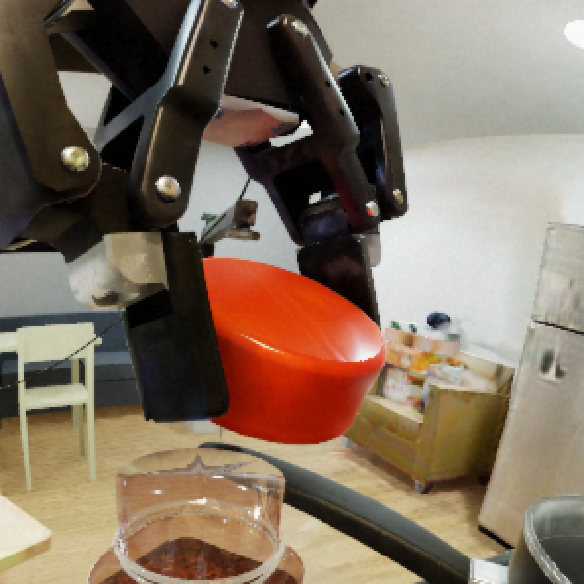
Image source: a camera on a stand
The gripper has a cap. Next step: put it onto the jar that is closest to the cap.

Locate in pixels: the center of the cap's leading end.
(256, 373)

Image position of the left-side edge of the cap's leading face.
(151, 346)

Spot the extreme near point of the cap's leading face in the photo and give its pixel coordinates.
(246, 438)

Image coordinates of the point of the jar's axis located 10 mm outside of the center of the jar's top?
(202, 442)

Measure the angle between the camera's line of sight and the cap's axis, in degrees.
61 degrees

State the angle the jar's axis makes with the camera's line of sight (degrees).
68 degrees

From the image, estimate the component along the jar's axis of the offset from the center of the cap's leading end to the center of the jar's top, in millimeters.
32 mm

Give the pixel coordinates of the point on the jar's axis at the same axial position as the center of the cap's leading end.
(207, 365)

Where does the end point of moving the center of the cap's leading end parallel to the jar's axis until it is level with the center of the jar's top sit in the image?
(246, 487)

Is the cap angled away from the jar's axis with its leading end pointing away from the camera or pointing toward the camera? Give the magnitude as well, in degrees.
Away, 20 degrees

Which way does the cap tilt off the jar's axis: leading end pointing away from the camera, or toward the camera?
Away

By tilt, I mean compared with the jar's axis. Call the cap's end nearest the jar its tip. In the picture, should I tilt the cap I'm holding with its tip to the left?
No

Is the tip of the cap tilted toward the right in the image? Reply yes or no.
no

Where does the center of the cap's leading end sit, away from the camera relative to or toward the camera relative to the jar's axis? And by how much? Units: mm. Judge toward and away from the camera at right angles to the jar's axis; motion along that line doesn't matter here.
Toward, 7 mm

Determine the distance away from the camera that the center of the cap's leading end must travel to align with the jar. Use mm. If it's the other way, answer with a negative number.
7

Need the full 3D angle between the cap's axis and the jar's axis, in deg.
24 degrees
